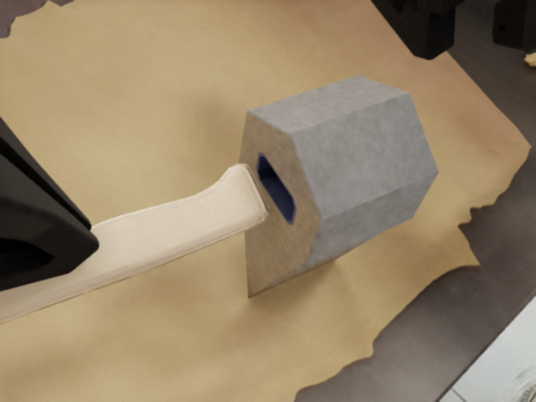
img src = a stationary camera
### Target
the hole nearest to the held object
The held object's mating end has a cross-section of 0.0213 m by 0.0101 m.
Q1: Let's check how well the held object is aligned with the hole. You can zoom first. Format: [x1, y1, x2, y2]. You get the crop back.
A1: [100, 60, 360, 320]
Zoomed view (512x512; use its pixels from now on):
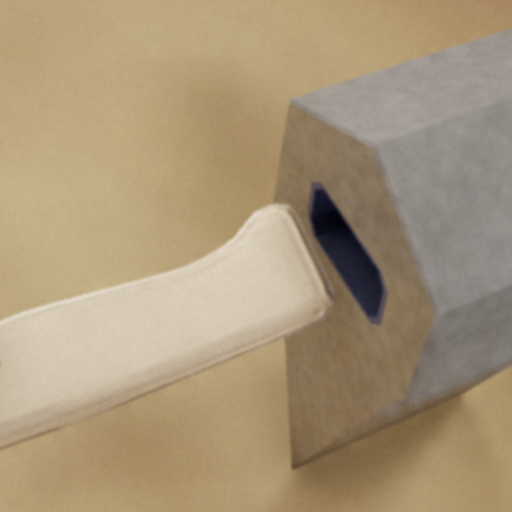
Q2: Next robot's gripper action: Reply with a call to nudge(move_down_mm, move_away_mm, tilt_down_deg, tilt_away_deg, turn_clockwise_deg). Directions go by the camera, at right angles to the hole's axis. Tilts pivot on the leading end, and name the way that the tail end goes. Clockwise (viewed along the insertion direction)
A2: nudge(1.1, -1.7, 0, -4, -17)
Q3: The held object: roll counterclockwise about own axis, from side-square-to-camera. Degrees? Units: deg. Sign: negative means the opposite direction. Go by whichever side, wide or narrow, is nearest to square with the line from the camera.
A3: +14
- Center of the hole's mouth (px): (345, 252)
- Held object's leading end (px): (312, 258)
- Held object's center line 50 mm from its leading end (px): (34, 364)
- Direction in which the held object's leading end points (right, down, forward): [0.89, -0.34, 0.31]
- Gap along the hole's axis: 5.4 mm
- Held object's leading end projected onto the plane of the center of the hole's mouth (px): (339, 248)
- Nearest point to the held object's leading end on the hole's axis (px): (318, 263)
